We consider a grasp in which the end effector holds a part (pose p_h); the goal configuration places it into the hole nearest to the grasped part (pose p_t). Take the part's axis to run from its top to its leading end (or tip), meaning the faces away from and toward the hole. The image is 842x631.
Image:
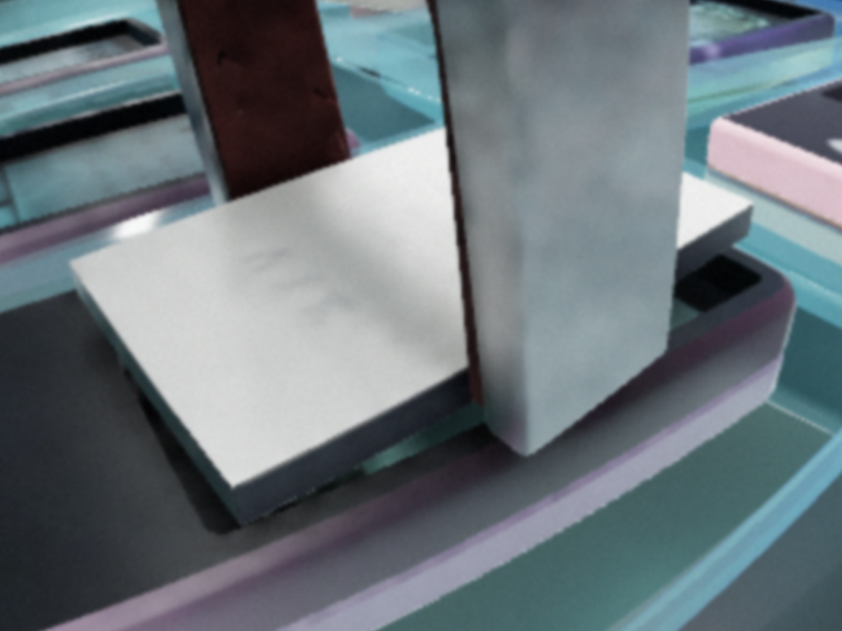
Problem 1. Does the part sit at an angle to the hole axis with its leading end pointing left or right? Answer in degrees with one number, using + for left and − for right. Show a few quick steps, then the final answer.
Leading end at [423, 265]
10 mm back along its center line: [419, 184]
If it were straight, that would be at [420, 183]
The difference has a component of 1.2 px left
At about 9.6 px/mm, that's 1.2 / 9.6 = 0.1 mm
Its top leans asin(0.1 / 10) = 1° that way, so its leading end points right
=> -1
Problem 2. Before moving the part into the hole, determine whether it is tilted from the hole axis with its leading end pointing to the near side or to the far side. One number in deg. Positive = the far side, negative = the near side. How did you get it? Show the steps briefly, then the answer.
Leading end at [423, 265]
10 mm back along its center line: [419, 184]
If it were straight, that would be at [420, 183]
The difference has a component of 1.1 px to the near side
At about 3.99 px/mm, that's 1.1 / 3.99 = 0.3 mm
Its top leans asin(0.3 / 10) = 2° that way, so its leading end points to the far side
=> 2
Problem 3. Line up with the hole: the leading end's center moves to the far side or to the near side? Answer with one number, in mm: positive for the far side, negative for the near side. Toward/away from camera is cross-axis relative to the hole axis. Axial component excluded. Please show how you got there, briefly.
Leading end at [423, 265], hole at [428, 290]
Gap along the axis ≈ 3.3 mm
Pushed straight in, it lands at [423, 291]
Its miss has a component of 0.8 px to the near side
Scale that way ≈ 4.73 px/mm
Offset = 0.8 / 4.73 = 0.2 mm
=> 0.2
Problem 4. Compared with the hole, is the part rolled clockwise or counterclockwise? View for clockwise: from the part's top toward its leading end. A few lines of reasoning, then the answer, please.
Across its leading end, its midline runs from [141, 389] to [619, 177]
Matched to the hole, that would run from [131, 373] to [636, 185]
So it's rolled about 5° counterclockwise
=> Counterclockwise
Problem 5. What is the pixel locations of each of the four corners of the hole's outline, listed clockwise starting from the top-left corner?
[84, 296], [538, 158], [771, 279], [207, 544]
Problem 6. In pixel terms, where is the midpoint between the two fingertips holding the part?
[400, 262]
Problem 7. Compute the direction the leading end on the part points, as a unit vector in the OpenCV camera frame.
[0.07, 0.86, 0.51]
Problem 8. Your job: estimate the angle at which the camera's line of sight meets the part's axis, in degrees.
58°
